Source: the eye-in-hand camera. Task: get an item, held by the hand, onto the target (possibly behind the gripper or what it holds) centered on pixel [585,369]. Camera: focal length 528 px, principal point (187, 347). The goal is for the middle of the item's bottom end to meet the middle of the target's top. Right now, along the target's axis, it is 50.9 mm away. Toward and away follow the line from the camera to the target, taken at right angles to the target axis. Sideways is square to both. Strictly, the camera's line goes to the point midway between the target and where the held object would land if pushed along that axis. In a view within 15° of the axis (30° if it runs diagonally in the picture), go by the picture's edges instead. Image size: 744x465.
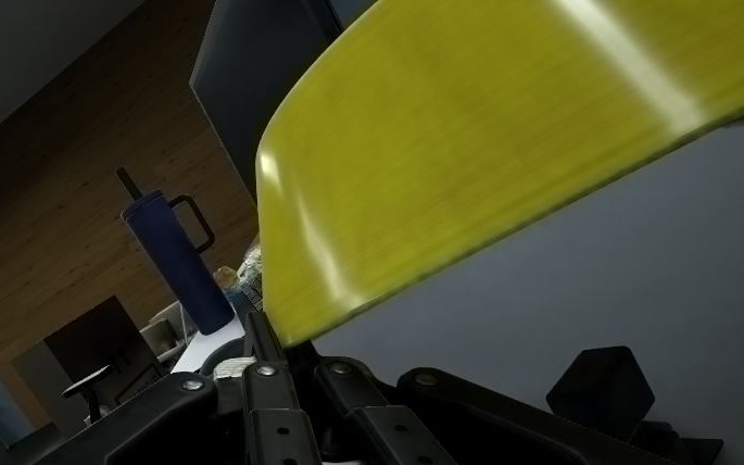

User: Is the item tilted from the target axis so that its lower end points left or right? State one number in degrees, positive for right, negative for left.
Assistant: 2
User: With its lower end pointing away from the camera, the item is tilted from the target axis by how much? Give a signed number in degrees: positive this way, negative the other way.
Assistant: -15
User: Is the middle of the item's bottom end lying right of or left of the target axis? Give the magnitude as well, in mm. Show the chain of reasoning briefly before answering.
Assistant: Lower end at (518, 231), target at (585, 369)
Gap along the axis ≈ 50.9 mm
Pushed straight on, it lands at (589, 364)
Its miss has a component of 5.7 px right
Scale that way ≈ 3.71 px/mm
Offset = 5.7 / 3.71 = 1.5 mm
Answer: right, 1.5 mm
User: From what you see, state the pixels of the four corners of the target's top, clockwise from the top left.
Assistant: (579, 347), (628, 342), (591, 395), (541, 396)
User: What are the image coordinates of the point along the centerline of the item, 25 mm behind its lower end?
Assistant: (478, 163)
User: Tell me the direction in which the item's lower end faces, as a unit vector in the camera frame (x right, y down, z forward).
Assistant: [0.46, 0.89, -0.09]
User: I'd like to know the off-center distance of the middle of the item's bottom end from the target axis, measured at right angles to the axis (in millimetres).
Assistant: 2.7 mm
